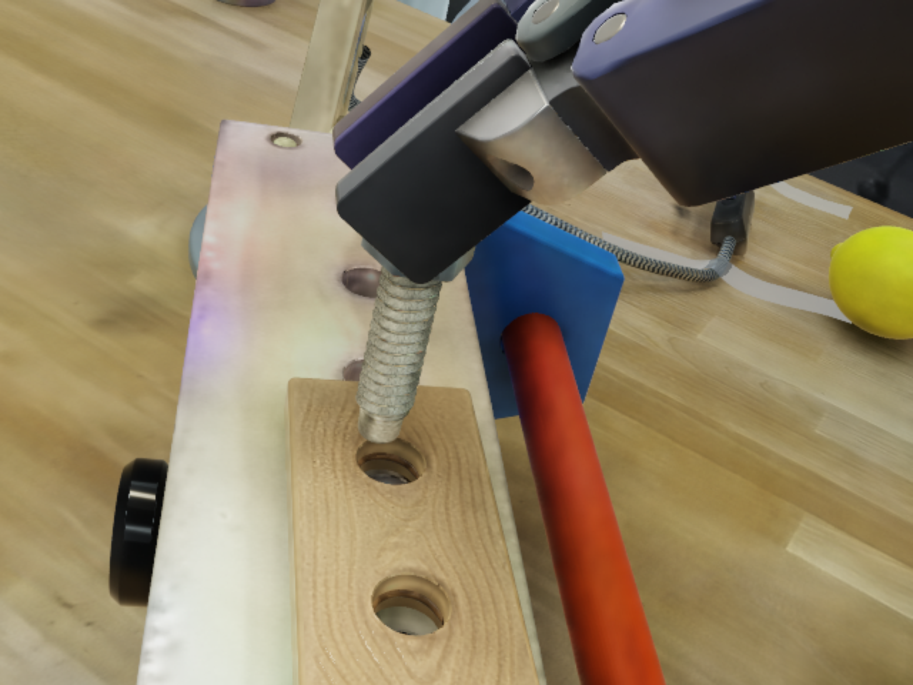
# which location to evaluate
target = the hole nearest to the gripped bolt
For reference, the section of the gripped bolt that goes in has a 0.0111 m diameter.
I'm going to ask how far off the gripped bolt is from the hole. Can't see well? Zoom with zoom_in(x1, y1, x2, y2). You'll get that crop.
zoom_in(270, 220, 600, 550)
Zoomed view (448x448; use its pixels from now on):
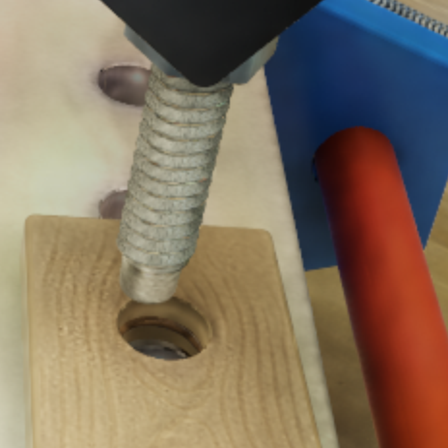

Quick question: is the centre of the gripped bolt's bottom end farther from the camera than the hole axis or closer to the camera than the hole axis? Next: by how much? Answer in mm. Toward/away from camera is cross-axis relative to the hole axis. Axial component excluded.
Farther, 2.6 mm

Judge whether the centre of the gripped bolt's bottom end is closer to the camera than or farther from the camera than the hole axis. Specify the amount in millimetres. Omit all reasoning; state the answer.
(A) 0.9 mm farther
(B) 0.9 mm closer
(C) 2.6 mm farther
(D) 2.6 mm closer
C

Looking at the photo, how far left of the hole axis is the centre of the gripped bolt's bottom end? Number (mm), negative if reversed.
+3.7

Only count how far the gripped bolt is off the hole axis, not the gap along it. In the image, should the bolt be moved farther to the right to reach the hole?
Yes

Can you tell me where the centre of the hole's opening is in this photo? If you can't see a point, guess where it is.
[164, 326]

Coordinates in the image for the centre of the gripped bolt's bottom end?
[146, 287]

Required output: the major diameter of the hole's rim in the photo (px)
92 px

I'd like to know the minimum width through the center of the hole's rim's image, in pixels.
61 px

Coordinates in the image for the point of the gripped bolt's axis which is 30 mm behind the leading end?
[183, 118]

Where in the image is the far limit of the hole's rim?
[170, 296]

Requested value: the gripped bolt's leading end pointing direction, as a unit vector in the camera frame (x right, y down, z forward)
[-0.20, 0.81, 0.55]

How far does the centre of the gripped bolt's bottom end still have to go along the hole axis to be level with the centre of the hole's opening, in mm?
4.4 mm

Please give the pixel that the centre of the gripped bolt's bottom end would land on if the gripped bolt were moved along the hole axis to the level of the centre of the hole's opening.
[142, 310]

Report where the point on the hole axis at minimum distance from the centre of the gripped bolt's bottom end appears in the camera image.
[169, 304]
